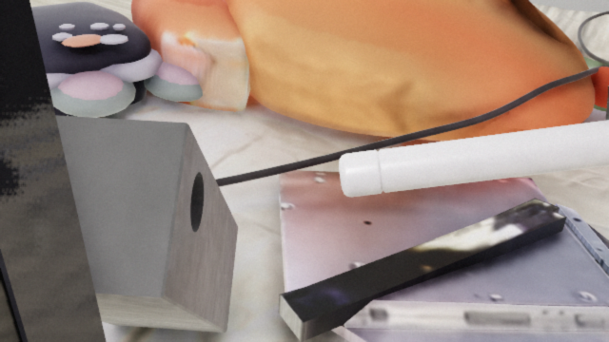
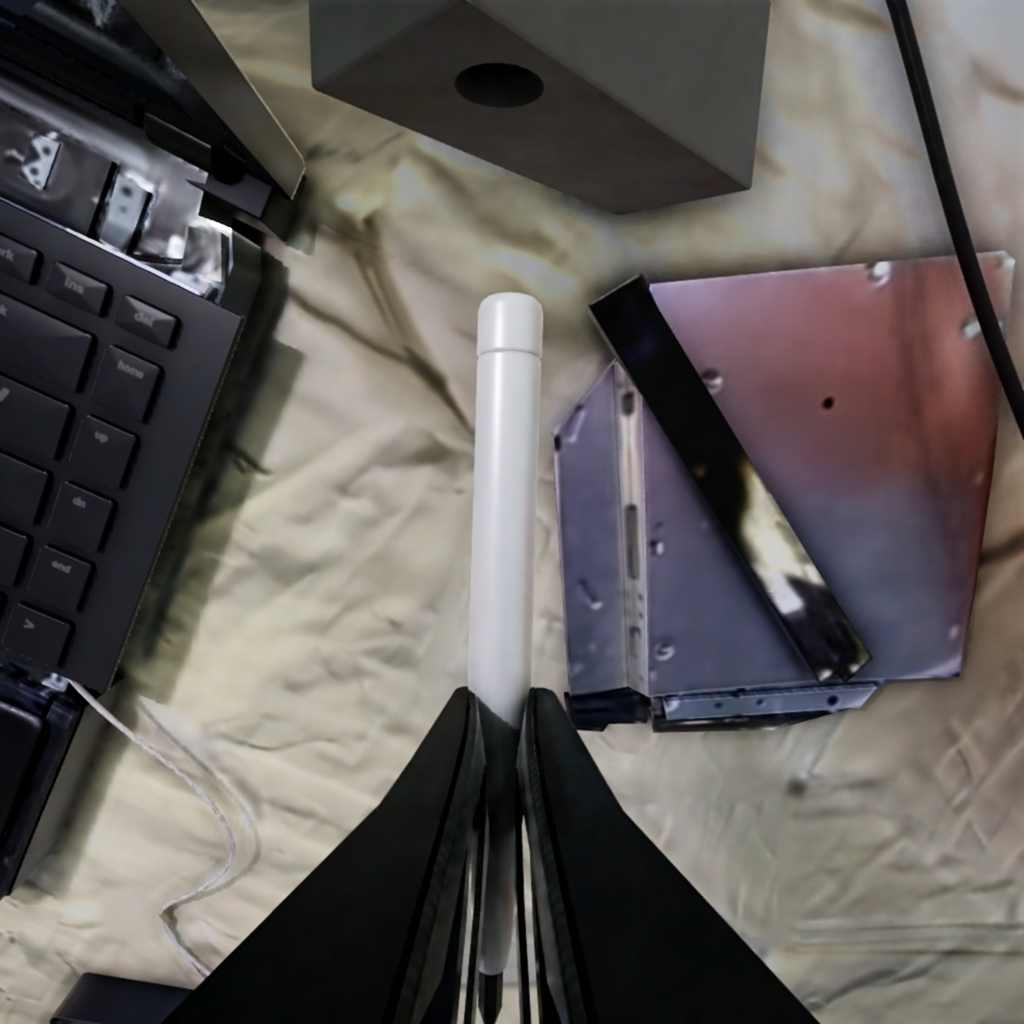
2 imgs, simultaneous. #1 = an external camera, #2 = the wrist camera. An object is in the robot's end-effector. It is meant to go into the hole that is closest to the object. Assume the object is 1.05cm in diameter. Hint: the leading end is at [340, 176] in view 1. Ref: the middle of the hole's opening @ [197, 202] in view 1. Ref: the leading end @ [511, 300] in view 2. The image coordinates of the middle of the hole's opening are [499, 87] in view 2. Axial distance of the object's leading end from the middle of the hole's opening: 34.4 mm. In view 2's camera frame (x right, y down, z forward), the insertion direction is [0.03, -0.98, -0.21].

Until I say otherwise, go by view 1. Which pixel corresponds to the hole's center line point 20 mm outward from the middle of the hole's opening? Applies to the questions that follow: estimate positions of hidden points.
[279, 207]

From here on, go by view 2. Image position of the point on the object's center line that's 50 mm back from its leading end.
[501, 605]

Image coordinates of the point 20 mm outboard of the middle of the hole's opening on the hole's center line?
[496, 218]

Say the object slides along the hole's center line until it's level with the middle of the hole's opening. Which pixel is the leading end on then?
[517, 61]

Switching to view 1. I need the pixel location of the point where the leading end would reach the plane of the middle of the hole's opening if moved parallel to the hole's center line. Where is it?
[198, 167]

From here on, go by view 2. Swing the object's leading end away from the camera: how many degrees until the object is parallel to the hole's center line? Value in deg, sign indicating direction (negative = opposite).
-12

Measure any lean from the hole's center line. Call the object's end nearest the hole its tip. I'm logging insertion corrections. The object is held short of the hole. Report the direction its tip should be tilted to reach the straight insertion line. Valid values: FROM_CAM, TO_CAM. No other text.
TO_CAM

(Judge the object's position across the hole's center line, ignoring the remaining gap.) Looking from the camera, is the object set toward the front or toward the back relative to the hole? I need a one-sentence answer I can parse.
It is set toward the front.
